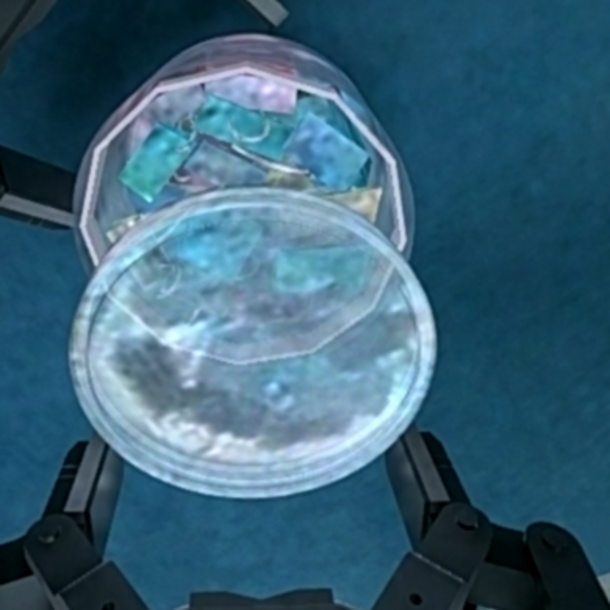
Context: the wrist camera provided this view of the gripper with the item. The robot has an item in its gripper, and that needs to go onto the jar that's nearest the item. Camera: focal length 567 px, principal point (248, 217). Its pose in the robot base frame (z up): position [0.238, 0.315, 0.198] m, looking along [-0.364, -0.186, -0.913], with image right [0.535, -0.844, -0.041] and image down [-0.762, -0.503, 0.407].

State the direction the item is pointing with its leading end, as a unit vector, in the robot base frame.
[-0.02, 0.06, -1.00]
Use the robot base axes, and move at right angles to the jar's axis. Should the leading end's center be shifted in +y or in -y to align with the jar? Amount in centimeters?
+y, 2.0 cm
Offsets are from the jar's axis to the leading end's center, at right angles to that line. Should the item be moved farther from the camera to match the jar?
No
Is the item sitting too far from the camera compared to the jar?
Yes
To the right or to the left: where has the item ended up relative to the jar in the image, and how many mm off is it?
To the right, 6 mm
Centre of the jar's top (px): (242, 233)
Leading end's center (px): (252, 343)
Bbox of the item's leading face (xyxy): [79, 183, 423, 466]
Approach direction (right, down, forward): [0.04, -0.41, 0.91]
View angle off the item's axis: 37°
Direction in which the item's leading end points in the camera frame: [-0.02, -0.42, 0.91]
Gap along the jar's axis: 0.9 cm
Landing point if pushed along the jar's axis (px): (253, 326)
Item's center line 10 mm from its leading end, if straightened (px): (251, 364)
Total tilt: 4°
